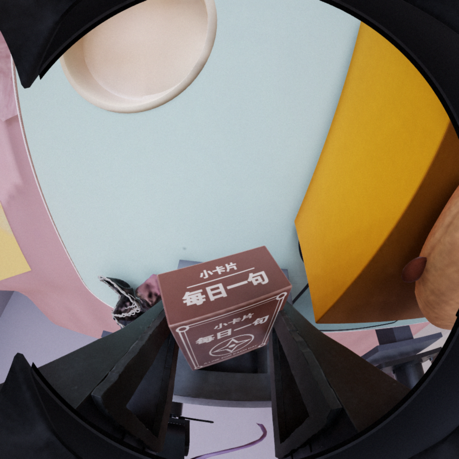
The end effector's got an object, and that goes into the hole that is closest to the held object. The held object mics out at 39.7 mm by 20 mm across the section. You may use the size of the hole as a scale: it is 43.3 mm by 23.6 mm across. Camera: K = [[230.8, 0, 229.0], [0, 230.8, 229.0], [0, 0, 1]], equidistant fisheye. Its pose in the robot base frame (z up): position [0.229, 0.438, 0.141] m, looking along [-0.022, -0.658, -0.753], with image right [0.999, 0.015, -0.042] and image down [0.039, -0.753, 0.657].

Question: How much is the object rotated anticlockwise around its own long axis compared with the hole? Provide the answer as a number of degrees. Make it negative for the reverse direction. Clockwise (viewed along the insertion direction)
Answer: 24
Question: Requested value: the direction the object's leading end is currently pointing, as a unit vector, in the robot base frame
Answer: [0.00, -1.00, -0.02]
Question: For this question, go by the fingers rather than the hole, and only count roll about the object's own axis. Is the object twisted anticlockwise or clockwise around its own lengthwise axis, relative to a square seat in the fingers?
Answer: anticlockwise
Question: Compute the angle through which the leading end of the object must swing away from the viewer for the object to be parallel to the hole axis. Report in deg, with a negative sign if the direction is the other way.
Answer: -2
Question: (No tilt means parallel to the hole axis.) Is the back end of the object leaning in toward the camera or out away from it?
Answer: toward
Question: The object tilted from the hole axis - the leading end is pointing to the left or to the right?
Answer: right
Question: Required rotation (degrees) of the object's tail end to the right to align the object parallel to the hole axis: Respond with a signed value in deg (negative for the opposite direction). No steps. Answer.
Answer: 4
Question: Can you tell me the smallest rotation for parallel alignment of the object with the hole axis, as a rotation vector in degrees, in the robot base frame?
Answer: [-1, 0, -4]
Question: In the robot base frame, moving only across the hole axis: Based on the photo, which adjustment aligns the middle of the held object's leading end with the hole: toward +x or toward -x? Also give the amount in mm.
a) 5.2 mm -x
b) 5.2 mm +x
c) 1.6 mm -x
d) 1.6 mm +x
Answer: b
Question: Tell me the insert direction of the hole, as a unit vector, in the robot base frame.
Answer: [-0.07, -1.00, 0.00]
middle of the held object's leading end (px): [223, 341]
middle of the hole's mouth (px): [230, 353]
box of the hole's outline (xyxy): [190, 332, 267, 373]
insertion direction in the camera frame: [-0.09, 0.75, 0.66]
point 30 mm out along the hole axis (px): [236, 334]
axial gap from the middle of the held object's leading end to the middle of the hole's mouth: 19.3 mm
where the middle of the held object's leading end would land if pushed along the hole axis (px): [221, 353]
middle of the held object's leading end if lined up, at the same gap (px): [234, 342]
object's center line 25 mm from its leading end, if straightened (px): [227, 321]
